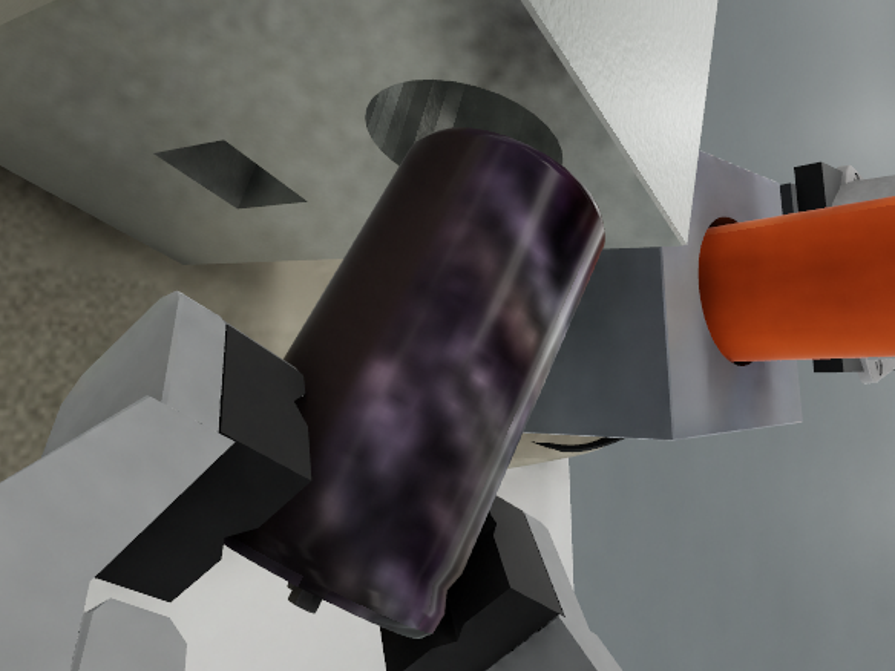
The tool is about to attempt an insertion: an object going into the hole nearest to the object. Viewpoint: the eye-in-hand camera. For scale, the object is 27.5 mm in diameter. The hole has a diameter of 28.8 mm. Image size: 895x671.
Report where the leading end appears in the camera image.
(508, 193)
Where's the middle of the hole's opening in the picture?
(462, 145)
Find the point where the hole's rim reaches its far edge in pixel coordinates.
(453, 190)
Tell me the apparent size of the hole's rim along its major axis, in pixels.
203
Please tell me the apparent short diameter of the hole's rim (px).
106
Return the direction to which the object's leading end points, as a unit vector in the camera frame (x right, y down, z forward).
[0.42, -0.82, 0.39]
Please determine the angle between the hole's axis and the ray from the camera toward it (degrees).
59
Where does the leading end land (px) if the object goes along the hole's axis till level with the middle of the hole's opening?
(523, 132)
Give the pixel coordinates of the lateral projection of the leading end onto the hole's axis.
(446, 202)
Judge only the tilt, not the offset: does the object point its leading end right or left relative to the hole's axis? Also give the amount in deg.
12° right
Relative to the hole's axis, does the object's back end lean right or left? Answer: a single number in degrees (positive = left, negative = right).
12
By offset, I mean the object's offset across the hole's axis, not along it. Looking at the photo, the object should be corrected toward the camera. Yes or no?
No
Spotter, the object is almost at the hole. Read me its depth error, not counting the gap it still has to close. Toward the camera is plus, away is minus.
+7.2 mm
